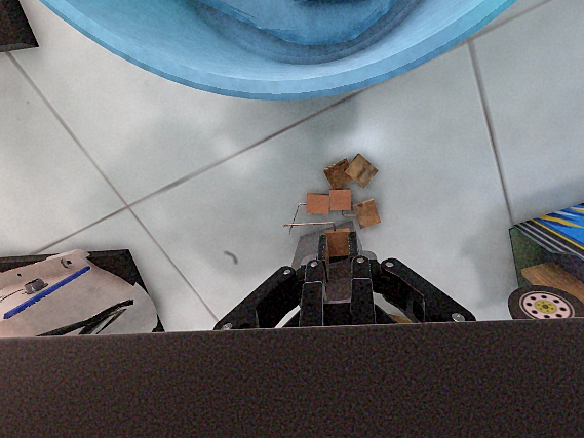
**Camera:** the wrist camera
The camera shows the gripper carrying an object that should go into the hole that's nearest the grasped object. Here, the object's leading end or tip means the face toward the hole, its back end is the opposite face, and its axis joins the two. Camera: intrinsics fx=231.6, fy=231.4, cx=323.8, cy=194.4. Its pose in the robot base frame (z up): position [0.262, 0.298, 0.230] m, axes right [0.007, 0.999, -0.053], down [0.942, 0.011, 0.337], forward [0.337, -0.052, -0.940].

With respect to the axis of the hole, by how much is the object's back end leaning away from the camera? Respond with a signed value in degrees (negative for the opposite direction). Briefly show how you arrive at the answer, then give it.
Leading end at (339, 254)
30 mm back along its center line: (336, 225)
If it were straight, that would be at (328, 225)
The difference has a component of 1.6 px towards the camera
At about 0.5 px/mm, that's 1.6 / 0.5 = 3.2 mm
Its back end leans asin(3.2 / 30) = 6° that way, so its leading end points away from the camera
Final answer: -6

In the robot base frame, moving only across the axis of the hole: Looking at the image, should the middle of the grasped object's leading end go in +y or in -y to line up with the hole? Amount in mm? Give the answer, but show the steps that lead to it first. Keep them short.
Move right ≈ -5.3 mm, along [-0.34, 0.91, -0.22]
Move away from the camera ≈ 3.2 mm, along [0.08, -0.21, -0.97]
y: -5.3 × 0.91 + 3.2 × -0.21 = -5.5 mm
Final answer: -y, 5.5 mm

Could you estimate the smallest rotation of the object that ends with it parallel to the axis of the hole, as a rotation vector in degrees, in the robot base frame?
[1, -3, 14]

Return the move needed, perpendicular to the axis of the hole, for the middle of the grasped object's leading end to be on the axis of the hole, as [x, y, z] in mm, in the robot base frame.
[2.0, -5.5, -1.9]

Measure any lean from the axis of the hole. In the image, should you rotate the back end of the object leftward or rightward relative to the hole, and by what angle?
Leftward, 13°

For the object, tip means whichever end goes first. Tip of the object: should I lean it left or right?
Right.

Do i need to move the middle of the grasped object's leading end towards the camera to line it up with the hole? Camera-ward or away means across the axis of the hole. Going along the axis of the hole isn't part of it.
No
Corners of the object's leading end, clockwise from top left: (328, 253), (351, 251), (351, 255), (328, 256)
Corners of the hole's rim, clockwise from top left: (323, 259), (348, 252), (348, 258), (322, 265)
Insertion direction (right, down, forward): [0.35, 0.89, 0.30]
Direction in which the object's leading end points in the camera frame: [0.12, 0.92, 0.38]
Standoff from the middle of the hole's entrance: 4.8 mm
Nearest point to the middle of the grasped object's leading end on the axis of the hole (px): (333, 254)
